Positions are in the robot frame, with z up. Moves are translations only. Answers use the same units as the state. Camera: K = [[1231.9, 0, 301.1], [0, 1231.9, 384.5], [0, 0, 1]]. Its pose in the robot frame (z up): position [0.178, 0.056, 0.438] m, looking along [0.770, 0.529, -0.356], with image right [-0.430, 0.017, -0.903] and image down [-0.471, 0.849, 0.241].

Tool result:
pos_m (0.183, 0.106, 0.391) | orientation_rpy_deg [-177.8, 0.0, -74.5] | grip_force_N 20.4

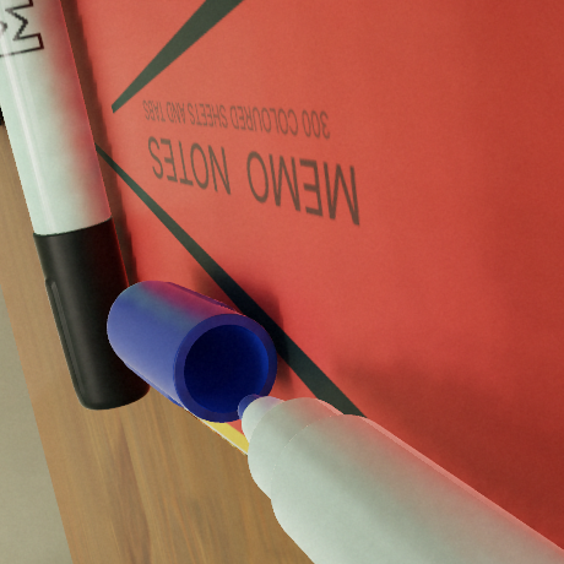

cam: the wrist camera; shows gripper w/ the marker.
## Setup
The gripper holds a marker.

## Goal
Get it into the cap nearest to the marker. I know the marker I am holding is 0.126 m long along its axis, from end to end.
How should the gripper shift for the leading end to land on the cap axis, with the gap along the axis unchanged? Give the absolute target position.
(0.183, 0.105, 0.388)
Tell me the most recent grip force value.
20.4 N
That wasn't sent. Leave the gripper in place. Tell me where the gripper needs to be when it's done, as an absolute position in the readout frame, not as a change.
(0.183, 0.106, 0.391)
